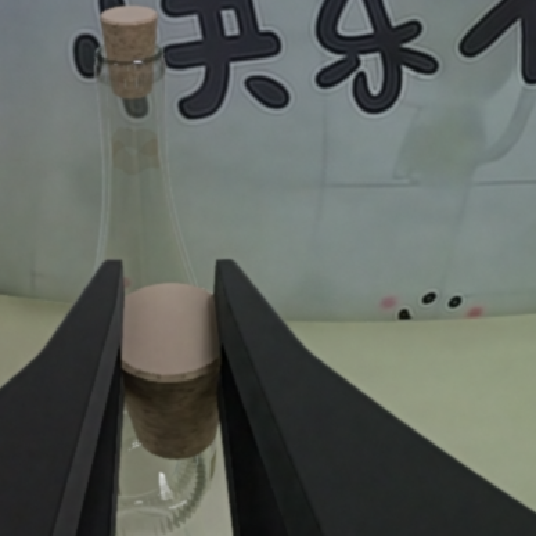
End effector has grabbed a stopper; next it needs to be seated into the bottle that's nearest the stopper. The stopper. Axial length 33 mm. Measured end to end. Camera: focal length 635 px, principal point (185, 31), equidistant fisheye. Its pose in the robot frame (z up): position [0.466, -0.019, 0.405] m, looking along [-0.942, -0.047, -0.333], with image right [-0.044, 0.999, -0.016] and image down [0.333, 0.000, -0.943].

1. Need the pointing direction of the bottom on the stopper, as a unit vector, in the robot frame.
[-0.05, 0.01, -1.00]
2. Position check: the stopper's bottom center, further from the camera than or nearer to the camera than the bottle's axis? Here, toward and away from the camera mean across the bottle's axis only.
further
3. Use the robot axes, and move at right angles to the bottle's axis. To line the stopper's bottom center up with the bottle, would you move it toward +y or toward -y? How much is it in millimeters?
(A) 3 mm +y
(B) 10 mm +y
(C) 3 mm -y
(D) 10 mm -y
D
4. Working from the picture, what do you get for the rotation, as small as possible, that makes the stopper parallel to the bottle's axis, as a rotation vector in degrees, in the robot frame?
[0, -3, 0]
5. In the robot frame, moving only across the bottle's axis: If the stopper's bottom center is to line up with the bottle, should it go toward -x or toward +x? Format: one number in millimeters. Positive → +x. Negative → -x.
5
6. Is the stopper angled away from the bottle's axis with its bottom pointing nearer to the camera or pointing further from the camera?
further
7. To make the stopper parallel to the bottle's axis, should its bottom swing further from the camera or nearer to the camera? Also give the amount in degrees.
3° nearer
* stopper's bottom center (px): (176, 427)
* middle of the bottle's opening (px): (126, 450)
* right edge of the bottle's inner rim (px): (181, 445)
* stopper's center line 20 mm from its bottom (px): (172, 372)
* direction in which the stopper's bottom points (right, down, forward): [0.02, 0.92, 0.38]
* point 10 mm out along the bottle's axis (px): (122, 423)
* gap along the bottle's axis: 1 mm
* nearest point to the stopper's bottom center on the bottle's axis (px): (126, 446)
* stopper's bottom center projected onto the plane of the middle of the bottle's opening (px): (176, 431)
